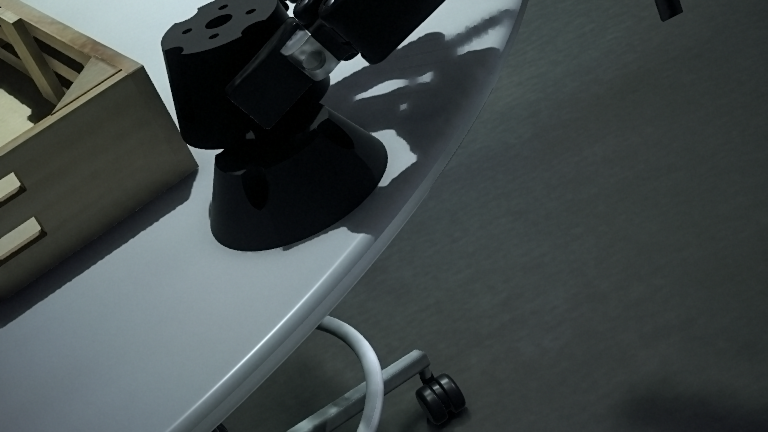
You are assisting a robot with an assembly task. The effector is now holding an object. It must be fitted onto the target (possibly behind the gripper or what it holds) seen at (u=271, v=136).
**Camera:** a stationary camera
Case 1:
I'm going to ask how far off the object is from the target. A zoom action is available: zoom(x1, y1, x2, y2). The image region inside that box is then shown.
zoom(120, 0, 390, 270)
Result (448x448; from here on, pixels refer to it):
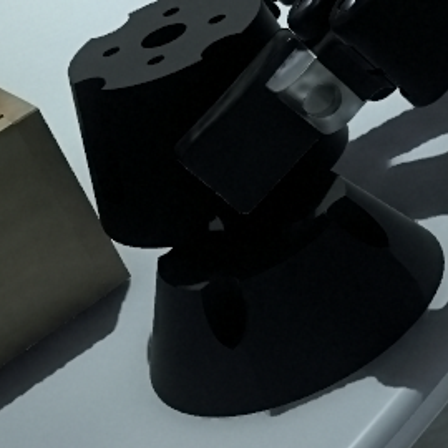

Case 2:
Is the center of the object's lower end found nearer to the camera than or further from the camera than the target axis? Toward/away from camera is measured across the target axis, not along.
Further

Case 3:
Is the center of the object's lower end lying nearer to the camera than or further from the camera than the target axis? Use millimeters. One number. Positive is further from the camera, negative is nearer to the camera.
25.8

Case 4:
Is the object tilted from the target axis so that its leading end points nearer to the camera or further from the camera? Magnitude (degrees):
0°

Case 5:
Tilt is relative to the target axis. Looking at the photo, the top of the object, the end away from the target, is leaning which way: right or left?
right
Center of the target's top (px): [251, 226]
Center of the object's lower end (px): [224, 173]
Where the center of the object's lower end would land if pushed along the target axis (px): [229, 184]
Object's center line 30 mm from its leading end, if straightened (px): [169, 67]
